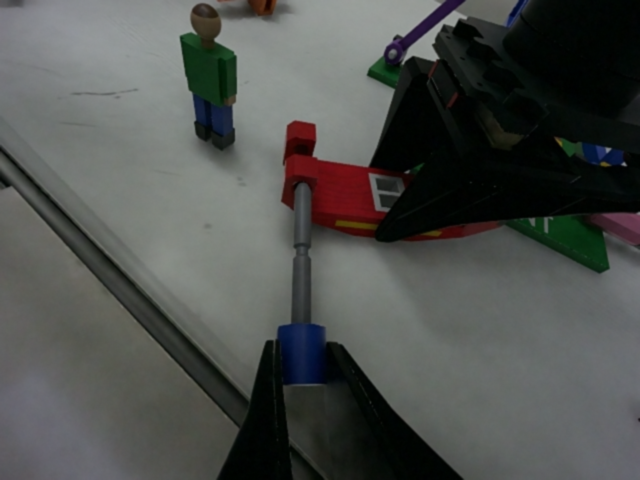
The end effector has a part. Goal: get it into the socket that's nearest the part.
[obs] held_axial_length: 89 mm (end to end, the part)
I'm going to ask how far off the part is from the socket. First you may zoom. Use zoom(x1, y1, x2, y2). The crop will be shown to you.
zoom(240, 110, 400, 270)
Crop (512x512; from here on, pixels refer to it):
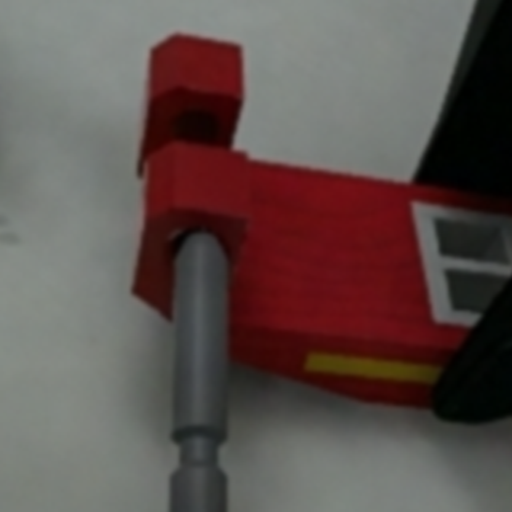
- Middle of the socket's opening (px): [195, 132]
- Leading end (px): [201, 241]
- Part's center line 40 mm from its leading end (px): [198, 476]
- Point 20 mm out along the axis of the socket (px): [196, 213]
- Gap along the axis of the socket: 30 mm
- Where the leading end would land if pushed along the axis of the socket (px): [200, 115]
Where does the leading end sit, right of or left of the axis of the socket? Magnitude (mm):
Right, 1 mm
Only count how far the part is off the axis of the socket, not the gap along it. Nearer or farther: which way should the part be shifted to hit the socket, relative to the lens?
Farther
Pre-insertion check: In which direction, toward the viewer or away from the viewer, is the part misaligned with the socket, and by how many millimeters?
Toward the viewer, 4 mm
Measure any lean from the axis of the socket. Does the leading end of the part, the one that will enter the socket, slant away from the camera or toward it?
toward
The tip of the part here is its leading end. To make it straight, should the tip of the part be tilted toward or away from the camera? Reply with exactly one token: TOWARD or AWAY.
AWAY
